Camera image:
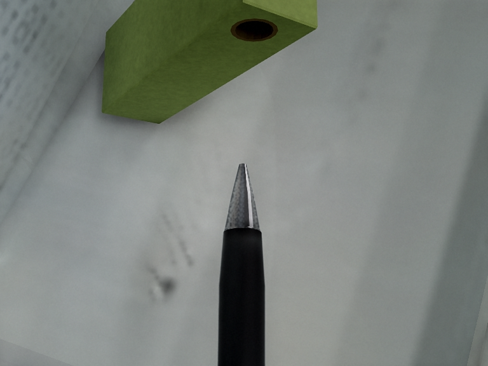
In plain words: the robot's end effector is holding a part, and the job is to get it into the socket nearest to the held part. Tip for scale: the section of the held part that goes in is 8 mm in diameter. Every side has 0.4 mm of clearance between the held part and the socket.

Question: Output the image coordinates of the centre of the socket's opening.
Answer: [254, 30]

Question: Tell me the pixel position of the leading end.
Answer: [242, 164]

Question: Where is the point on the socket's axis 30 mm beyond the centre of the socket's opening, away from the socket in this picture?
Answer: [255, 155]

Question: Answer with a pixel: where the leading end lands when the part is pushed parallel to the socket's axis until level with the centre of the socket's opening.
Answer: [242, 24]

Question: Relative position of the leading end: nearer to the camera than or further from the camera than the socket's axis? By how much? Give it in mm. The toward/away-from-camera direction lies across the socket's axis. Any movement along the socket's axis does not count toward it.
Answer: 2.7 mm nearer

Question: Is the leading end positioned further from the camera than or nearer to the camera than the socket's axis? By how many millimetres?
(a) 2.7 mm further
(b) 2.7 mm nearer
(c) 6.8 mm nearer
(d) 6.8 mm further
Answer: b

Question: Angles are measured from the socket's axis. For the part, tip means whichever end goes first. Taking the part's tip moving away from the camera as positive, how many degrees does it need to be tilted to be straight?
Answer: -7°

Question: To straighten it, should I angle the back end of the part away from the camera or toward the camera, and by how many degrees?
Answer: Away from the camera, 7 degrees

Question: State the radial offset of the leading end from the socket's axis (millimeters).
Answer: 3.8
